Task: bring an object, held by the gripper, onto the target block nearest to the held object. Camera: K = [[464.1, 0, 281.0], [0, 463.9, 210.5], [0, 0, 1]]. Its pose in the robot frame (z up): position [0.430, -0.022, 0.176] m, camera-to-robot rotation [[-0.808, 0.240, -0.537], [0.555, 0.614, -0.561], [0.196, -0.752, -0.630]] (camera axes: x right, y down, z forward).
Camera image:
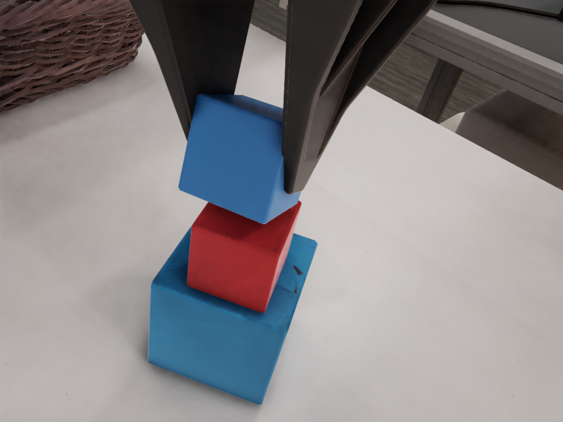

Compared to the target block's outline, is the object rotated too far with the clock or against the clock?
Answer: with
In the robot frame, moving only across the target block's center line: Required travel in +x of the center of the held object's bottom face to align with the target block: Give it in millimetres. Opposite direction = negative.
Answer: -3.6
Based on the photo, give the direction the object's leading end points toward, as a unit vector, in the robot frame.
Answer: [0.26, 0.23, -0.94]
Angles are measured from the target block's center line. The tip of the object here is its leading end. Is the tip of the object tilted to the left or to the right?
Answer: The tip is tilted to the left.
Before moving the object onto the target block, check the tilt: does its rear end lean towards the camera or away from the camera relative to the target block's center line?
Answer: Away
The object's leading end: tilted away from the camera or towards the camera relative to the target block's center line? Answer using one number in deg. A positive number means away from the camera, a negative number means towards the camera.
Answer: -20
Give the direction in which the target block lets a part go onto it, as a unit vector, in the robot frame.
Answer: [0.00, 0.00, -1.00]
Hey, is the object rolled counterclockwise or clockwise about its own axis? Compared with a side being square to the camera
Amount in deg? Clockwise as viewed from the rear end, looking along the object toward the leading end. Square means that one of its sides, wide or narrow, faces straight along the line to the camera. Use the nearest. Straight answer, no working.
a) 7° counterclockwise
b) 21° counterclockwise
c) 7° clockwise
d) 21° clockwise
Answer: d
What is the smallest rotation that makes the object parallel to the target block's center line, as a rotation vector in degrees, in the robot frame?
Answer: [-13, 15, 0]
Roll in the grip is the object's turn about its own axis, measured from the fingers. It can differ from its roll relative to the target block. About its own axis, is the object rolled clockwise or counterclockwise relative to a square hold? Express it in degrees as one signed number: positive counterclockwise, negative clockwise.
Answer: 1
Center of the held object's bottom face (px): (241, 197)
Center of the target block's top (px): (250, 212)
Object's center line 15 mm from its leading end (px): (252, 152)
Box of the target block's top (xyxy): [190, 174, 303, 256]
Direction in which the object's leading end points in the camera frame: [-0.27, 0.91, 0.32]
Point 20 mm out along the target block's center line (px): (260, 162)
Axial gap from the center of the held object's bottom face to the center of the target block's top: 6.0 mm
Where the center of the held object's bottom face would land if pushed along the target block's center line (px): (238, 211)
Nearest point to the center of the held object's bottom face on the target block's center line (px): (253, 198)
